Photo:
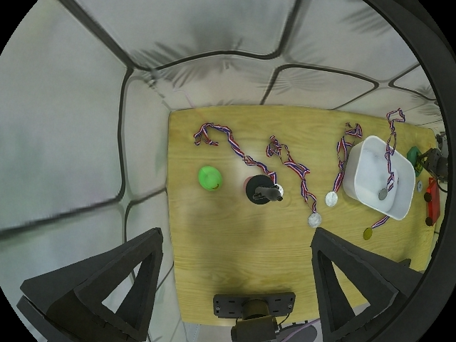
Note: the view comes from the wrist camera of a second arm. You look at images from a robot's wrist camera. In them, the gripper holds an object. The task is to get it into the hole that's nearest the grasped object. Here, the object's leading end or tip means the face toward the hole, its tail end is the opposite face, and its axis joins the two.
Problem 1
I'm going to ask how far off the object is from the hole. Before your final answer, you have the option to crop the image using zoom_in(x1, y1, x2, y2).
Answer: zoom_in(356, 100, 456, 200)
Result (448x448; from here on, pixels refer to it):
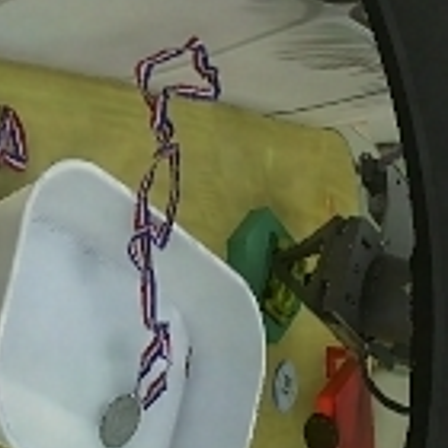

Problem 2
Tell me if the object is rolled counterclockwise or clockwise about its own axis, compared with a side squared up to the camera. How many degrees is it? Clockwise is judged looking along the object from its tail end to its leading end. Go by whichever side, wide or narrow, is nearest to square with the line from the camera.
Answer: 24° clockwise

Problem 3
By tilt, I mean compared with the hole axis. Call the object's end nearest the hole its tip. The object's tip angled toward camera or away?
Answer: away

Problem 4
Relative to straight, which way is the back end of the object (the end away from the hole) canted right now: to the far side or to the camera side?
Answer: Camera side

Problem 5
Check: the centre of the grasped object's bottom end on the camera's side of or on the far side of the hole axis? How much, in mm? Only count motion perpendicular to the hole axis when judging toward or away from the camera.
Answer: Unclear from this view: probably between 14 mm to the camera's side and 9 mm to the far side. I'd look again from closer, or from another side.

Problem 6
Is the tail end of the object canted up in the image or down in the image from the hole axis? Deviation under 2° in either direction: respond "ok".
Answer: Down

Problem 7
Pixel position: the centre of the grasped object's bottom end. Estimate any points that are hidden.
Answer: (278,282)

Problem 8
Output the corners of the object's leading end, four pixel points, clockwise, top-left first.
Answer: (274,236), (296,256), (280,328), (258,309)

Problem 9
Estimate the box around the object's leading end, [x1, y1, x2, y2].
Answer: [258, 236, 296, 328]

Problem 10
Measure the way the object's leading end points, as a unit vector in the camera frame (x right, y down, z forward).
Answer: [0.18, -0.05, 0.98]

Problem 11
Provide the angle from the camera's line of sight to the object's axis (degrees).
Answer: 52

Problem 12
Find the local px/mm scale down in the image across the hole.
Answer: 1.4

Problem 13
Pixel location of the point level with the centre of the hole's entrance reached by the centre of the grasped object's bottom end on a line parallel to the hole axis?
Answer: (274,282)
